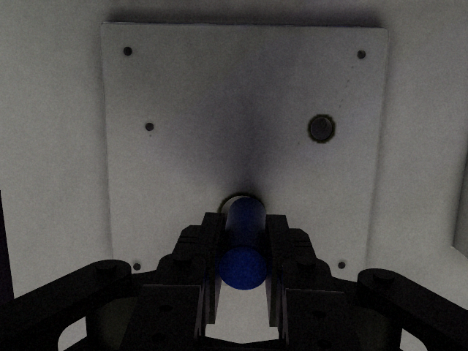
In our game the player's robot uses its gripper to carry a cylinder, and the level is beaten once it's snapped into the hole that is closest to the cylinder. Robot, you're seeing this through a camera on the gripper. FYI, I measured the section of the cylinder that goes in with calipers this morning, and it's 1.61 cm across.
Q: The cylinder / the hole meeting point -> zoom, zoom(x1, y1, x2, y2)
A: zoom(210, 180, 330, 300)
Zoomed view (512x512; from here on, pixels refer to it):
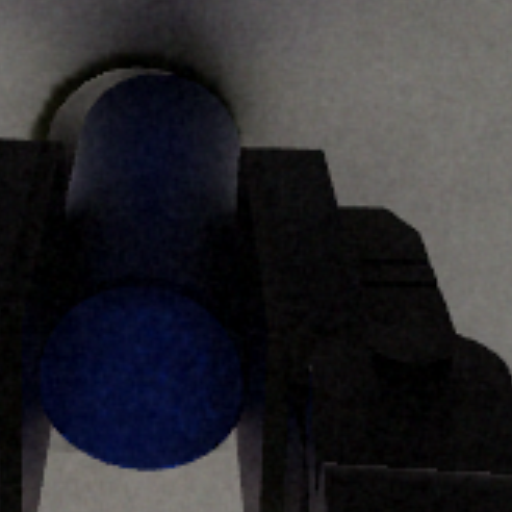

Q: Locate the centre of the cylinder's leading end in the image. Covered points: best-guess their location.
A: (159, 148)

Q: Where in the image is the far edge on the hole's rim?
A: (150, 236)

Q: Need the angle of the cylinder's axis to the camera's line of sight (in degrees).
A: 20°

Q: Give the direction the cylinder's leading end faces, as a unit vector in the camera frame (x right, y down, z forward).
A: [0.05, -0.25, 0.97]

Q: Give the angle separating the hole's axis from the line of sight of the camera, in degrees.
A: 21°

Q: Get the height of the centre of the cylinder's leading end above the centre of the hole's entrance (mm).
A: 3.4 mm

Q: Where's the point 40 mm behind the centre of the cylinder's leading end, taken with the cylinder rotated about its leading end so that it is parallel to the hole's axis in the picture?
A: (196, 331)

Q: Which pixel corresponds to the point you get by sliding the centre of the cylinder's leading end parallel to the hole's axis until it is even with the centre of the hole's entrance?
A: (157, 136)

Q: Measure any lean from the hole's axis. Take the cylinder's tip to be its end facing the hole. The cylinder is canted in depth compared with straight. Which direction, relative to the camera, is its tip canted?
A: Away from the camera

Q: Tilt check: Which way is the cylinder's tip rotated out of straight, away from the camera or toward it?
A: The tip is rotated 2° away from the camera.

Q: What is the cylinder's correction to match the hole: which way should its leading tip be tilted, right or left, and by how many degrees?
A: Left, 5 degrees

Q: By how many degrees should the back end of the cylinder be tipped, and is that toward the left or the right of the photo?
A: 5°, toward the right.

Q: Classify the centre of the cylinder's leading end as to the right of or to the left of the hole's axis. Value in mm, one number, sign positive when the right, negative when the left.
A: 2.4

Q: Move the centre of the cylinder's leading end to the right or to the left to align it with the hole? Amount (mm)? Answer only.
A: left, 2.4 mm

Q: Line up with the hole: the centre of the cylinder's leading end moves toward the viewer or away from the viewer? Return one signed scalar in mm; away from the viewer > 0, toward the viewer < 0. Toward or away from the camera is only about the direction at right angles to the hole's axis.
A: 1.4

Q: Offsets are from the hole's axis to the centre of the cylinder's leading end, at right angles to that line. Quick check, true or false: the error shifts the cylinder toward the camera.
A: True
